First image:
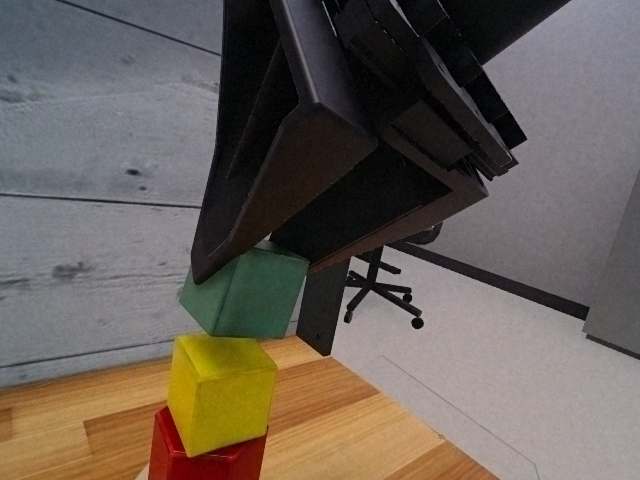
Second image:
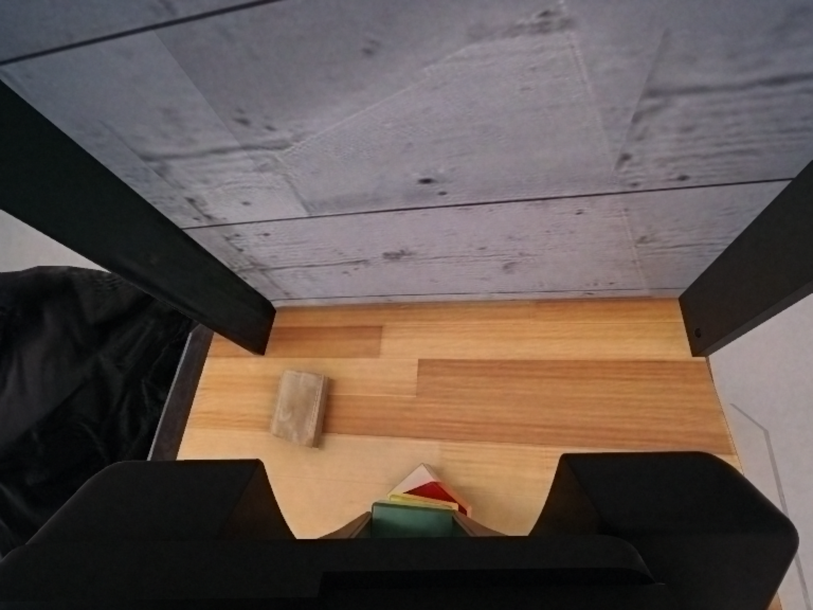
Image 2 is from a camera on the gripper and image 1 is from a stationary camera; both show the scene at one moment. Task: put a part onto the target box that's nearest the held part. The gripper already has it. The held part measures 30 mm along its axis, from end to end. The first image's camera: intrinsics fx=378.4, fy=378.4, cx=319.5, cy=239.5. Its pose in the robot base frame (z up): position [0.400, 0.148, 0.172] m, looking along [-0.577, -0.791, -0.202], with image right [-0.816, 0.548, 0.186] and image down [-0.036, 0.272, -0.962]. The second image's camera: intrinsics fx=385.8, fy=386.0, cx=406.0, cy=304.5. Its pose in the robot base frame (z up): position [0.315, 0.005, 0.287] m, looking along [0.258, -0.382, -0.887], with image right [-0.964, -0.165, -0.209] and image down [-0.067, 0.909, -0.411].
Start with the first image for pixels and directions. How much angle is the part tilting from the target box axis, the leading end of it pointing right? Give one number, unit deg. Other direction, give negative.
-10
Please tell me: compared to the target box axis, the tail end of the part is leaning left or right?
right
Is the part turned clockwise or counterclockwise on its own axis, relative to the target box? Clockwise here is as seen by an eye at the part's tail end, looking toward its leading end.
counterclockwise
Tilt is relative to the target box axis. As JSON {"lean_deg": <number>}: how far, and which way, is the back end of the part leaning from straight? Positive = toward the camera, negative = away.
{"lean_deg": -7}
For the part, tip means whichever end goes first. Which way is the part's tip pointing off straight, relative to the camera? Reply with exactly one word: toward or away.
toward
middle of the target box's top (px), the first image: (226, 350)
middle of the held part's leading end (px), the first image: (230, 321)
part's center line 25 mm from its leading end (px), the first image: (252, 255)
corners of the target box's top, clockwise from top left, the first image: (175, 335), (247, 327), (279, 365), (198, 380)
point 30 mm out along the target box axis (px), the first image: (238, 271)
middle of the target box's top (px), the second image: (415, 538)
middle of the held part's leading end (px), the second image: (410, 542)
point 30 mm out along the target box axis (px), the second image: (400, 549)
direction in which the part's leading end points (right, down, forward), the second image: [0.00, 0.42, 0.91]
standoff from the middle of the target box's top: 11.3 mm
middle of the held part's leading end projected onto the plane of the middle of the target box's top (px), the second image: (415, 539)
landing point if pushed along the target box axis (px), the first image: (226, 350)
